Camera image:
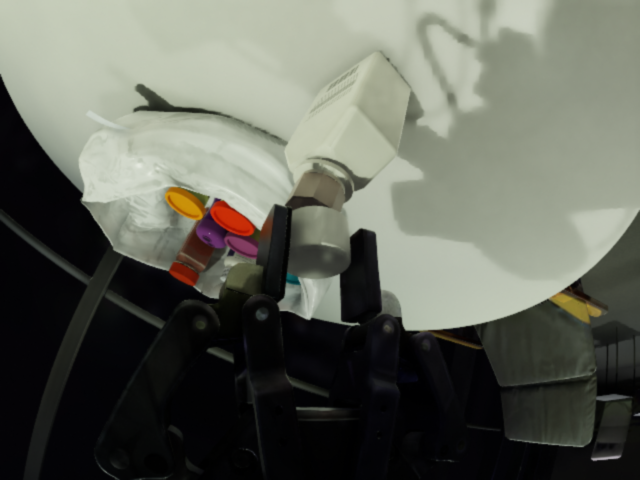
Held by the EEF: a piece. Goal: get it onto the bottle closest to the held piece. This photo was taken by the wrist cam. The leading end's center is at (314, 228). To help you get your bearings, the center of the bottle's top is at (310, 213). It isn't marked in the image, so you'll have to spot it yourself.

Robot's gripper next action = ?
Swing the piece's tail end 17° to the left and 9° further from the camera, pivoting on its leading end. Move the piece 4.2 mm to the left. Then guide it straight on.
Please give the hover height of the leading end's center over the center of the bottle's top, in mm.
6.3
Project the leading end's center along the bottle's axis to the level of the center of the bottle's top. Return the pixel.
(319, 216)
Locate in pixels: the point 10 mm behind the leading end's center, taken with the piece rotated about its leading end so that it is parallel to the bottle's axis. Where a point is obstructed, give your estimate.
(307, 247)
